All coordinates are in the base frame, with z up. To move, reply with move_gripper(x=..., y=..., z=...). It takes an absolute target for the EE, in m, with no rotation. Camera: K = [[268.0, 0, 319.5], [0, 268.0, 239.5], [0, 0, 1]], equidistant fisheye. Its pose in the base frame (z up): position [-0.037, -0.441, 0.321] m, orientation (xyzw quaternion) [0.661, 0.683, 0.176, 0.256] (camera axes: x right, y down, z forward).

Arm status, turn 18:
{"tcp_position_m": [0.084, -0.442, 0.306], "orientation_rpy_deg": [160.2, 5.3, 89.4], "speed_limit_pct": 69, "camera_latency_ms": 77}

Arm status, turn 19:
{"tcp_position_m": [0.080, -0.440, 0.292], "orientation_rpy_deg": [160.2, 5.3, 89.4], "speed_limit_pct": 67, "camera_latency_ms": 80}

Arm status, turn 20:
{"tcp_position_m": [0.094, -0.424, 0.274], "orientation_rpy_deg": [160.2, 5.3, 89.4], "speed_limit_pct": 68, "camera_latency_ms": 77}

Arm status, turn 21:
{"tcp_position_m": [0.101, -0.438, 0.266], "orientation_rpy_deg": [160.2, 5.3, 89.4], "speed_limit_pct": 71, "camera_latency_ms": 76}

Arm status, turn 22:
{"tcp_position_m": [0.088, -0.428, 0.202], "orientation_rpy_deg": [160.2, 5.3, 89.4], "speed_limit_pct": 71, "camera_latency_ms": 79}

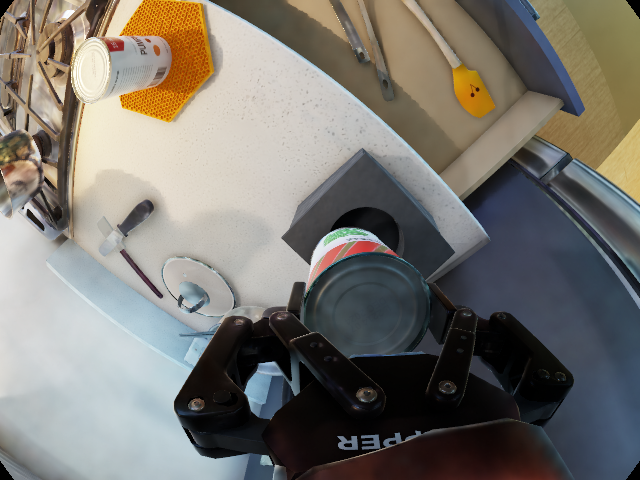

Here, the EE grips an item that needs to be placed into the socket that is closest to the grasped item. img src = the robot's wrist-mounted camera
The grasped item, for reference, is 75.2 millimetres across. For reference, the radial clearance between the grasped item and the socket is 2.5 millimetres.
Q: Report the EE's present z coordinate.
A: 0.202 m
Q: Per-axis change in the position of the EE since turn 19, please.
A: [0.008, 0.012, -0.090]
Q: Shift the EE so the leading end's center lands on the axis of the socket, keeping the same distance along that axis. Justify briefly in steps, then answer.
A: Now at [0.088, -0.428, 0.202]
Move by [-0.013, 0.016, -0.005]
x: 0.088 - 0.013 = 0.075
y: -0.428 + 0.016 = -0.412
z: 0.202 - 0.005 = 0.197
Final answer: move_gripper(x=0.075, y=-0.412, z=0.197)
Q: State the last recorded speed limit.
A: 71%
